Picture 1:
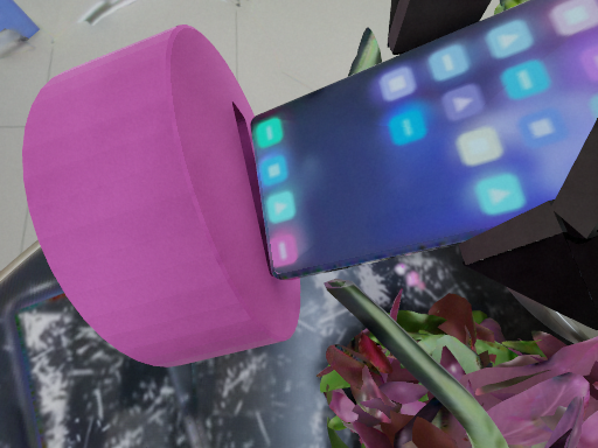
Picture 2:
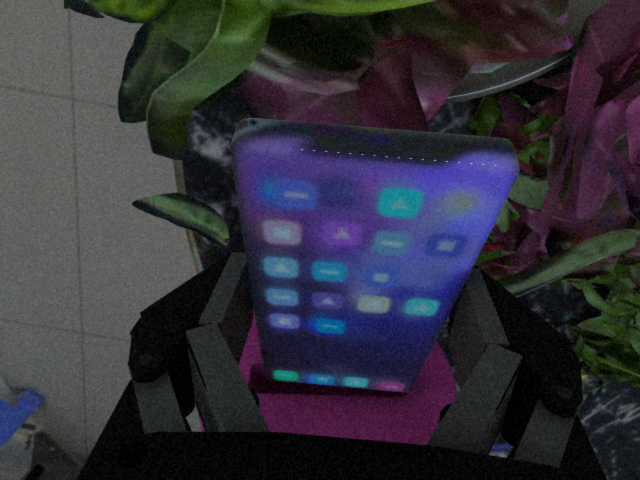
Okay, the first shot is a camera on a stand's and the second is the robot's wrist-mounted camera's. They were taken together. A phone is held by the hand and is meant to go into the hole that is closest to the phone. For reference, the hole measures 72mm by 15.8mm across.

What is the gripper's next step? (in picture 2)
Tilt the phone's rear end 3° left and 11° away from the camera, pivoting on its leading end. Turn it 2° counterclockwise, as seen from its rear end. Move the phone 4.8 mm left. Then guide it straight in.
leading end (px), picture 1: (264, 197)
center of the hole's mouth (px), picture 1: (256, 187)
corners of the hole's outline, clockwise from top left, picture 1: (231, 98), (245, 118), (281, 277), (269, 276)
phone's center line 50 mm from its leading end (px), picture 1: (393, 156)
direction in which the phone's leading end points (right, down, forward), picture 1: [-0.91, 0.25, 0.34]
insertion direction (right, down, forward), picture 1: [-0.95, 0.27, 0.15]
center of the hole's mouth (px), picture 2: (327, 379)
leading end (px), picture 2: (337, 376)
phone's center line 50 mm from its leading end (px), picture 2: (346, 323)
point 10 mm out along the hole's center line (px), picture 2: (327, 366)
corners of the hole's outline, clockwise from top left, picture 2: (251, 363), (404, 366), (407, 397), (246, 392)
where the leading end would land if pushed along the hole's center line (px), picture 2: (337, 379)
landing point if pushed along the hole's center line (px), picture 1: (258, 198)
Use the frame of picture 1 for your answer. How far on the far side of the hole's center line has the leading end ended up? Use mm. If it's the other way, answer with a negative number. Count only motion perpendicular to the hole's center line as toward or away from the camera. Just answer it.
-1.6
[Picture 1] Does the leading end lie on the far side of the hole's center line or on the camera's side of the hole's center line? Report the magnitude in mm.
camera's side, 1.6 mm
